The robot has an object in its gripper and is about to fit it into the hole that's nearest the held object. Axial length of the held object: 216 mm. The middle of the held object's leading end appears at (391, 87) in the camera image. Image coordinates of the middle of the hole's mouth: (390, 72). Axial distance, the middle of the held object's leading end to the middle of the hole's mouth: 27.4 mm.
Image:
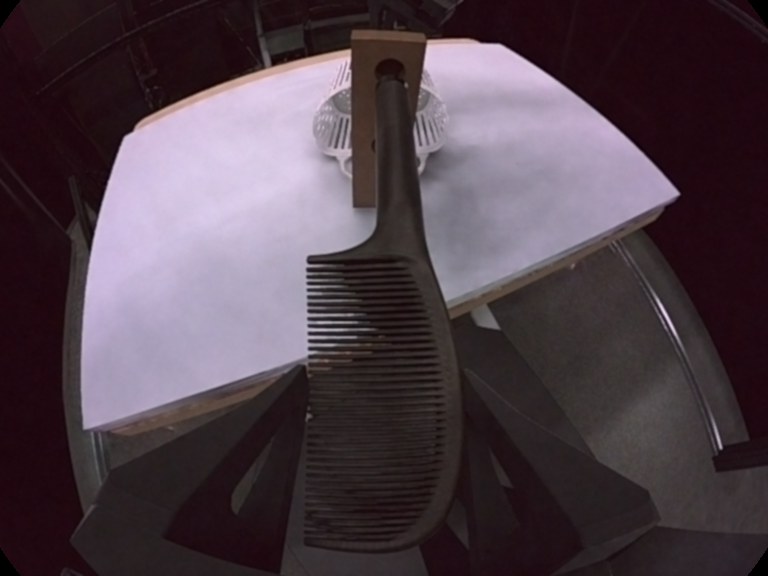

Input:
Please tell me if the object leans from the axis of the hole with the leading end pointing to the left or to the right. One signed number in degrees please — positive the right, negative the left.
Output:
1
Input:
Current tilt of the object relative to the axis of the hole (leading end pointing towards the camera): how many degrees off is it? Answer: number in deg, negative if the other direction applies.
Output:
4
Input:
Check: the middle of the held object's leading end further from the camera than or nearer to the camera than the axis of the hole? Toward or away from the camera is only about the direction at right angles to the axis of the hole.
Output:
Nearer
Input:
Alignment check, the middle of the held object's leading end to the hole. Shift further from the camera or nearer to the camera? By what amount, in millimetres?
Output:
Further, 2.3 mm
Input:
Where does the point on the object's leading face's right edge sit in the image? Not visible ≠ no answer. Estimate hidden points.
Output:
(407, 85)
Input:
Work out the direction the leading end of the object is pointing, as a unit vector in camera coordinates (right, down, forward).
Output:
[-0.03, -0.92, 0.39]
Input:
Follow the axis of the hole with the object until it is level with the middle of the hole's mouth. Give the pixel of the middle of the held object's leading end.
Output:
(389, 69)
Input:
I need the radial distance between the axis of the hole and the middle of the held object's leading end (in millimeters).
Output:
2.3 mm
